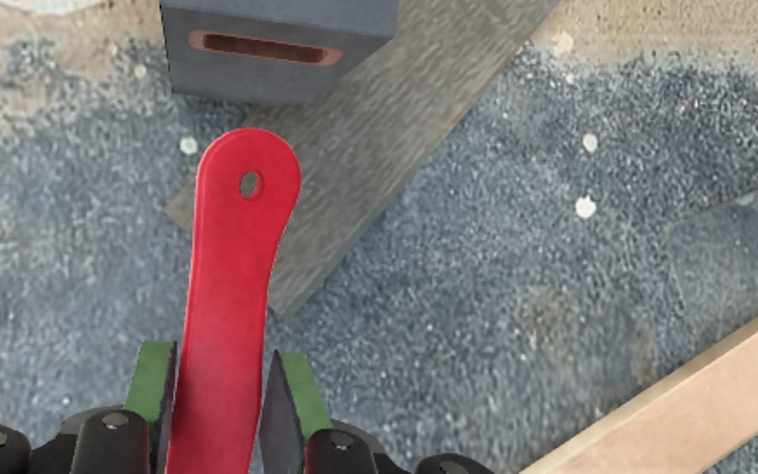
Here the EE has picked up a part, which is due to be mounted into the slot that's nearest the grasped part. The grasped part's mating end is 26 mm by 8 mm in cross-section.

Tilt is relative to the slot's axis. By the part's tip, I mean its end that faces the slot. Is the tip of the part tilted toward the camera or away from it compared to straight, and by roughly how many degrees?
Toward the camera, 6°
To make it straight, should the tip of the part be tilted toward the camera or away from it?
The tip should be tilted 6° away from the camera.
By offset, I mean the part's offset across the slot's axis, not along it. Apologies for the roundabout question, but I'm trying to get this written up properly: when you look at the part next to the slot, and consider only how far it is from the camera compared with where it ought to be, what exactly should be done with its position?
Move it farther from the camera
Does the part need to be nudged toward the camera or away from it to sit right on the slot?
Away from it
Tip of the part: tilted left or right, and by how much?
Right by 2°
